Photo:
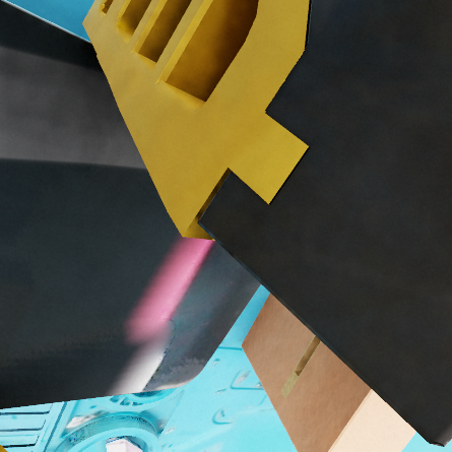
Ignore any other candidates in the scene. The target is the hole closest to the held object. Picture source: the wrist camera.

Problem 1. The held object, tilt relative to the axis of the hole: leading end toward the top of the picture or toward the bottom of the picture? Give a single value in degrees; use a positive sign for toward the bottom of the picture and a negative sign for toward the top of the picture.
-1.1

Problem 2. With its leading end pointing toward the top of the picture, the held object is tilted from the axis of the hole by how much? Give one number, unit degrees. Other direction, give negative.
1.1

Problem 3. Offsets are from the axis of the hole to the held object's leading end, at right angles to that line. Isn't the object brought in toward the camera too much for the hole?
No

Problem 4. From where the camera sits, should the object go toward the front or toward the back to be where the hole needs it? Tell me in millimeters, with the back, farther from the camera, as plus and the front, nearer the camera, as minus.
-4 mm

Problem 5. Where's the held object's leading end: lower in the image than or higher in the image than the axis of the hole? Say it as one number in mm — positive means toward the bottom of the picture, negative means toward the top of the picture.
5

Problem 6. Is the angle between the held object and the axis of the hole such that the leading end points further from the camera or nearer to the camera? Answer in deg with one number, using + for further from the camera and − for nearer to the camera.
13.9

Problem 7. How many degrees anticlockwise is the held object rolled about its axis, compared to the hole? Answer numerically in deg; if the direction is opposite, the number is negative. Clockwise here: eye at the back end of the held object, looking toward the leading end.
-0.9

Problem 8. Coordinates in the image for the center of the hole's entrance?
(354, 278)

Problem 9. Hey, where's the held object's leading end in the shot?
(260, 282)

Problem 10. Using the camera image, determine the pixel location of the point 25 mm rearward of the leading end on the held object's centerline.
(195, 275)

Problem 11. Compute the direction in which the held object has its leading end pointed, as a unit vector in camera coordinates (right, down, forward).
[0.64, 0.19, 0.74]

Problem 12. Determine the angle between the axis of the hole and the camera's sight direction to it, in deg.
43.4°

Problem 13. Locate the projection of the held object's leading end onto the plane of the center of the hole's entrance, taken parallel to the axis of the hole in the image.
(342, 294)
